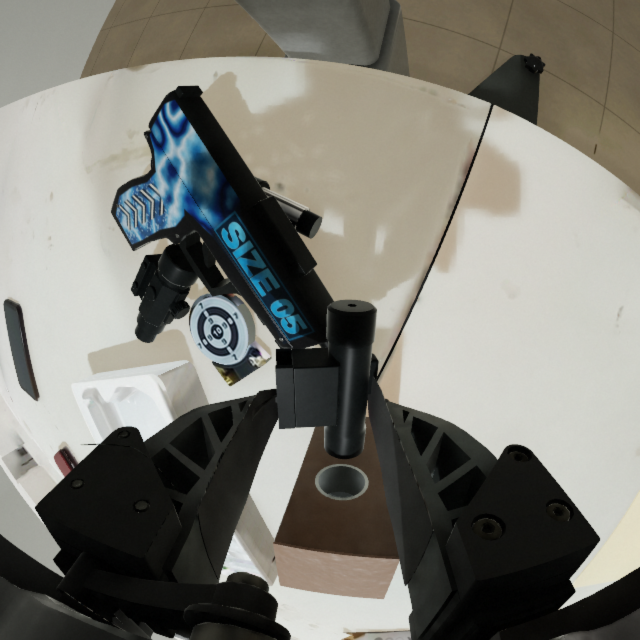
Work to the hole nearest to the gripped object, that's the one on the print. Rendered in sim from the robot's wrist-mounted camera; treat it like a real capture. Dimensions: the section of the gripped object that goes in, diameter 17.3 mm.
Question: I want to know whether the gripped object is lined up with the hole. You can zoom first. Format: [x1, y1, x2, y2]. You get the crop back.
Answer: [220, 270, 490, 540]
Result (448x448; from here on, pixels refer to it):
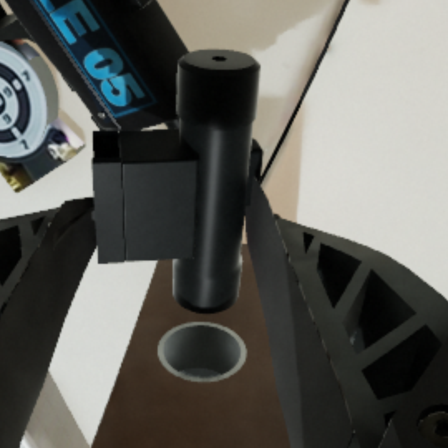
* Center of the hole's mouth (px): [202, 350]
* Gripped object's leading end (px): [205, 293]
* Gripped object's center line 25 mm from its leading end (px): [210, 216]
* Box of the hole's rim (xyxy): [163, 325, 240, 377]
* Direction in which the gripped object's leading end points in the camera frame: [-0.01, 0.94, 0.33]
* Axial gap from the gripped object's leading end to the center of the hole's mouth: 17.1 mm
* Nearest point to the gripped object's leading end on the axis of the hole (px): [205, 304]
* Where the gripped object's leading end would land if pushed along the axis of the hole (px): [201, 339]
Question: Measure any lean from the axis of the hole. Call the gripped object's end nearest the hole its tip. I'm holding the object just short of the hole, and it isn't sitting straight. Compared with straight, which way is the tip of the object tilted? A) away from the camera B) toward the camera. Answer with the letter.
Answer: A
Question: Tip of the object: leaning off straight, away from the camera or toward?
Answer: Away
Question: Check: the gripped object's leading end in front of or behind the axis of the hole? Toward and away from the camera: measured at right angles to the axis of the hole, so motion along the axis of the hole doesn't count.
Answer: Behind
